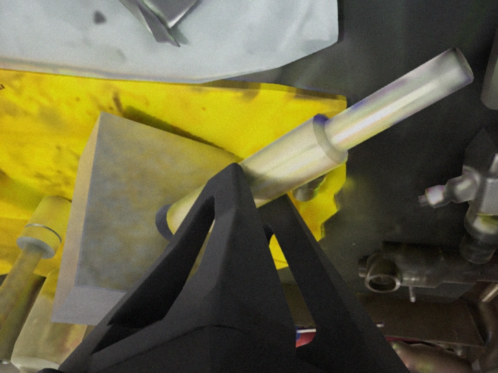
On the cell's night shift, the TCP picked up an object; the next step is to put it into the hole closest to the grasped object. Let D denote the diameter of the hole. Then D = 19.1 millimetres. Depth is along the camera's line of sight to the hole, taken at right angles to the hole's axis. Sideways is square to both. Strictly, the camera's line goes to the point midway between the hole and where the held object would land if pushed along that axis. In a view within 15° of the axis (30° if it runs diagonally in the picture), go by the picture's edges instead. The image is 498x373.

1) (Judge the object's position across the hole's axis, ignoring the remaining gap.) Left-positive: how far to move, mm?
1.6 mm
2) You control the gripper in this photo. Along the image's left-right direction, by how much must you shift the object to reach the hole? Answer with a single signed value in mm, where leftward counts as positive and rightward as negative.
+1.6 mm
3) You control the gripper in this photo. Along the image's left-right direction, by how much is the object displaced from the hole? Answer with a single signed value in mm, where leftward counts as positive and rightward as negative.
-1.6 mm
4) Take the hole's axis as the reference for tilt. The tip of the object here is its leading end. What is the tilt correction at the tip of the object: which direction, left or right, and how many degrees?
Right, 13°
